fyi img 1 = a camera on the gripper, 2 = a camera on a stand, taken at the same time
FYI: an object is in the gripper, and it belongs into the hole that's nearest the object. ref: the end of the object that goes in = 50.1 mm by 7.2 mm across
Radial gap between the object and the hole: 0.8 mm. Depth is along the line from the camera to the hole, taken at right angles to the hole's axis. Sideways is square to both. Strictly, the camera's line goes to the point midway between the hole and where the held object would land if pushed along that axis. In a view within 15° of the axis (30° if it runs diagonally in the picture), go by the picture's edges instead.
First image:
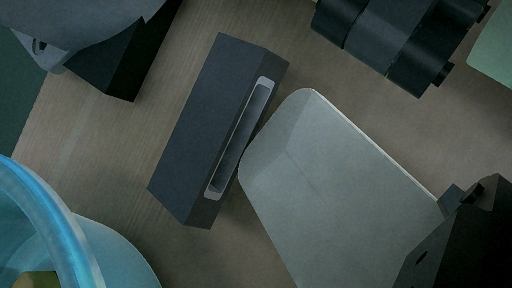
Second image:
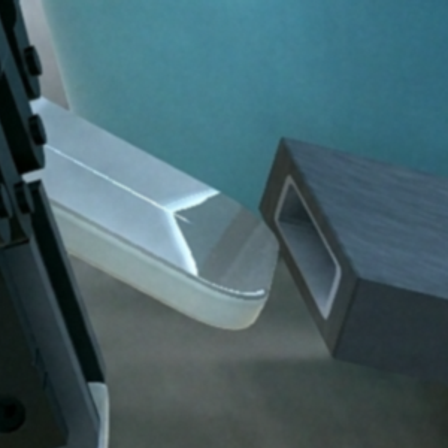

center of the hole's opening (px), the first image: (239,139)
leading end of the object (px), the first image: (269,127)
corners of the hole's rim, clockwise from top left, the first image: (257,82), (271,89), (221,193), (206,190)
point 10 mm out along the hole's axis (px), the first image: (252,147)
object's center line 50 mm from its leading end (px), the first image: (320,191)
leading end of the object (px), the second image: (267,284)
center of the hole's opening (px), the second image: (306,243)
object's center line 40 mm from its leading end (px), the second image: (77,182)
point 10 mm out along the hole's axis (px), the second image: (256,231)
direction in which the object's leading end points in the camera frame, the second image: [0.88, 0.47, 0.08]
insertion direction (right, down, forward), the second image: [0.95, 0.22, 0.22]
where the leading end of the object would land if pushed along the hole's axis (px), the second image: (306,293)
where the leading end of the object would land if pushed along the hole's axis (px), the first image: (259,121)
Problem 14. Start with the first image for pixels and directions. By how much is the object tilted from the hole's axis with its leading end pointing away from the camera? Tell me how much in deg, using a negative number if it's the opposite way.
10.3
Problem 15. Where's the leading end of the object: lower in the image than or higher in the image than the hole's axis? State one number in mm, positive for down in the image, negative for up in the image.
-11.4
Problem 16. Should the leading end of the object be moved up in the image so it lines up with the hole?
no
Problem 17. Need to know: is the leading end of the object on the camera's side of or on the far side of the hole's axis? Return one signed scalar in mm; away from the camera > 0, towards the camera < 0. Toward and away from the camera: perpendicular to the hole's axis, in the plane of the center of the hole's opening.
5.0
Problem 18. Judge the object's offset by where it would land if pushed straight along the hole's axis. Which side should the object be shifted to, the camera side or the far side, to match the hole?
The camera side, 5.0 mm.
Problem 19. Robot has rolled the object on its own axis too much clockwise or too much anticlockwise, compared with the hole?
clockwise
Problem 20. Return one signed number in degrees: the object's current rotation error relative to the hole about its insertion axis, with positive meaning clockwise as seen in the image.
5.5
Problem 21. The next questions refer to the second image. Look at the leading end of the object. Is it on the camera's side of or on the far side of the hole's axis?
camera's side
